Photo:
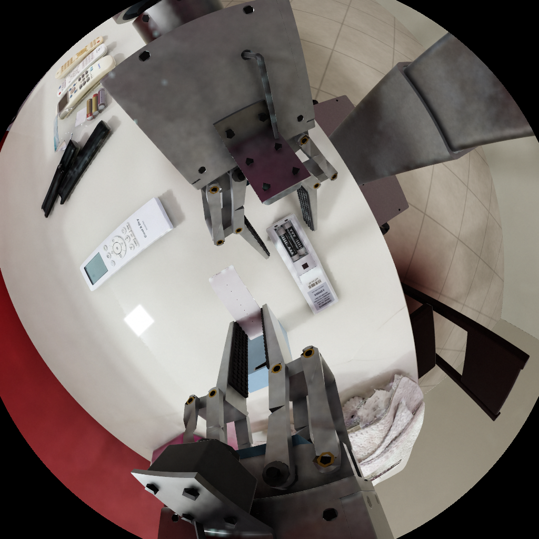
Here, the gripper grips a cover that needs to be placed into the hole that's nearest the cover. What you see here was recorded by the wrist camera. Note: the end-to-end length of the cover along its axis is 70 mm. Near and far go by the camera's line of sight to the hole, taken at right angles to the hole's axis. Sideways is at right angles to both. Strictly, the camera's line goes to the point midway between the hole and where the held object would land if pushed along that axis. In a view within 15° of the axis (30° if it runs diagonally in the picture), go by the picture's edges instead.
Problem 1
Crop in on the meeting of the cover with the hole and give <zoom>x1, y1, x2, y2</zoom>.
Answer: <zoom>210, 270, 340, 400</zoom>
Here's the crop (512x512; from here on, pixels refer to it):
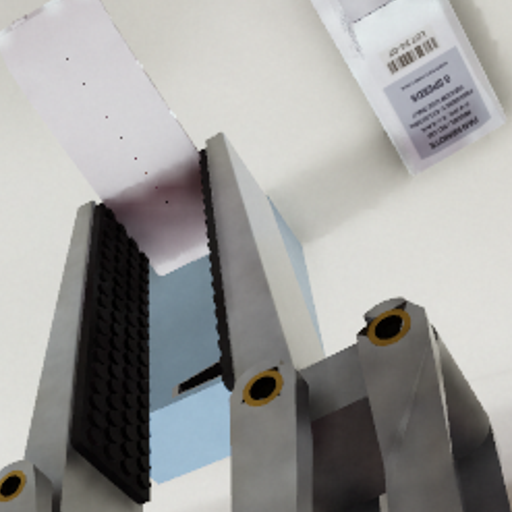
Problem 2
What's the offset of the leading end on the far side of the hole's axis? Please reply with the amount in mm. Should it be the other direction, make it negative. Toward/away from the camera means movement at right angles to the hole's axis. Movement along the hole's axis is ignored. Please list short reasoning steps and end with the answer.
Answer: Leading end at (205, 252), hole at (221, 367)
Gap along the axis ≈ 39.2 mm
Pushed straight in, it lands at (286, 358)
Its miss has a component of 31.6 px closer to the camera
Scale that way ≈ 2.11 px/mm
Offset = 31.6 / 2.11 = 15.0 mm
Answer: -15.0
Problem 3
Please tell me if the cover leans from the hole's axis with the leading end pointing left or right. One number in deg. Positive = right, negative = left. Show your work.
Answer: Leading end at (205, 252)
50 mm back along its center line: (89, 84)
If it were straight, that would be at (86, 84)
The difference has a component of 2.5 px right
At about 4.53 px/mm, that's 2.5 / 4.53 = 0.6 mm
Its rear end leans asin(0.6 / 50) = 1° that way, so its leading end points left
Answer: -1
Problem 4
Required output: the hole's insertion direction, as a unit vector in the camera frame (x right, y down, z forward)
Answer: [0.51, 0.83, 0.22]
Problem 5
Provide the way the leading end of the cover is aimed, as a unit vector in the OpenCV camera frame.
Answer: [0.50, 0.83, 0.24]
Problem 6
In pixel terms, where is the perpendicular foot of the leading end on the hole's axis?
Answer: (140, 267)
